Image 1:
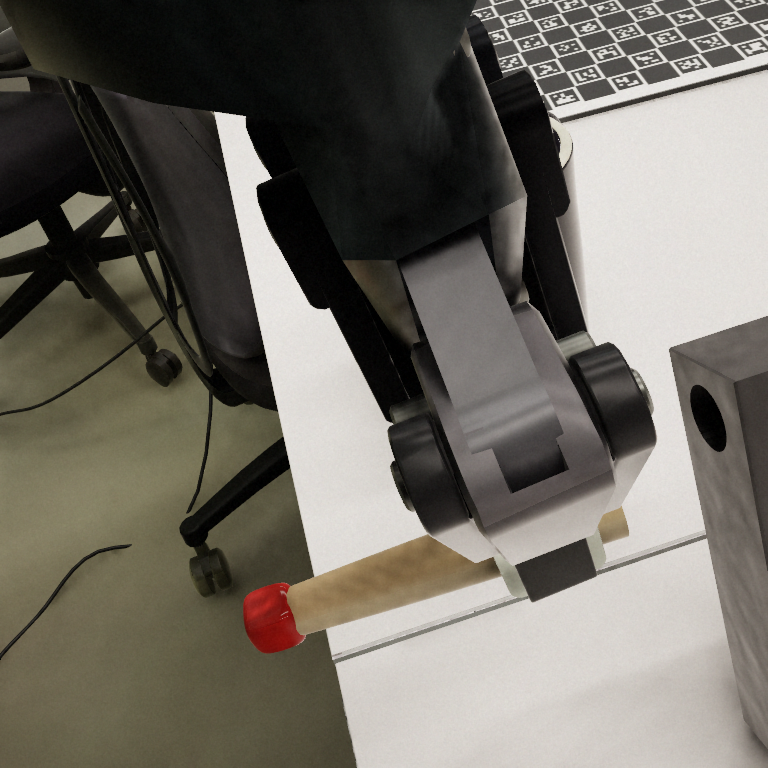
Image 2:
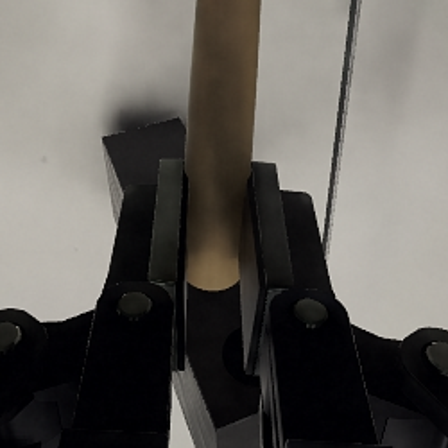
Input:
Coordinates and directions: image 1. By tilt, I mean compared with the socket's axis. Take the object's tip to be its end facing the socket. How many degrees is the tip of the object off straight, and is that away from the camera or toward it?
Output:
6°, toward the camera
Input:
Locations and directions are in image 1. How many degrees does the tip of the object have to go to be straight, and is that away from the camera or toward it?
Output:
6°, away from the camera
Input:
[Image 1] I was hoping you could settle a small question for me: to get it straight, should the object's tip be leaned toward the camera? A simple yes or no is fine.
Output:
No
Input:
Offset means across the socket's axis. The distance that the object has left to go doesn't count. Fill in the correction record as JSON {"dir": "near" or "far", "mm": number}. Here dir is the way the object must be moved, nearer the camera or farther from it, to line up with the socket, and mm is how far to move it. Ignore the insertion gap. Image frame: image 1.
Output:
{"dir": "far", "mm": 2.3}
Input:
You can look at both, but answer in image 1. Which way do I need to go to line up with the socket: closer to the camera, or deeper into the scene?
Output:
Deeper into the scene.
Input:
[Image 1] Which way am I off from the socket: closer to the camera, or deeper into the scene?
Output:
Closer to the camera.
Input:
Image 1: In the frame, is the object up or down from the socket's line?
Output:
It's down from the line in the frame.
